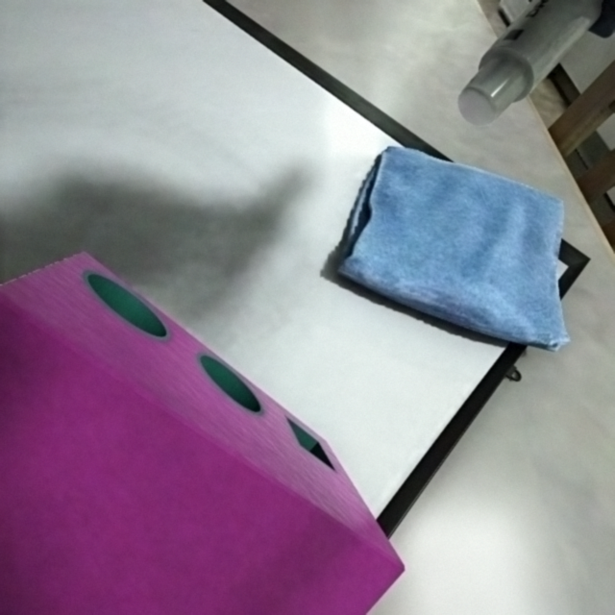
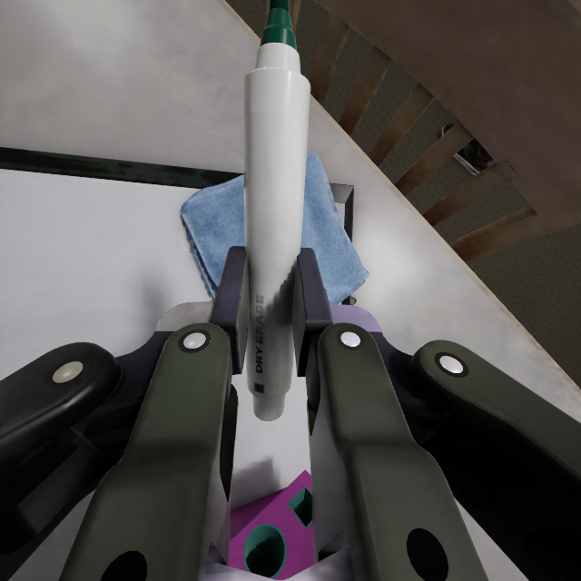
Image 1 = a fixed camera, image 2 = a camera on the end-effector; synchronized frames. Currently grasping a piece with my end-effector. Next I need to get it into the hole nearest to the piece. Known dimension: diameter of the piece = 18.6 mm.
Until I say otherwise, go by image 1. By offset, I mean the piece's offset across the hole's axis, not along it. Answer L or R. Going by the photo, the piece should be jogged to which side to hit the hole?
R
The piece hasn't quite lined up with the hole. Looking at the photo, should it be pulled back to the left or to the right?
It should be pulled back to the right.
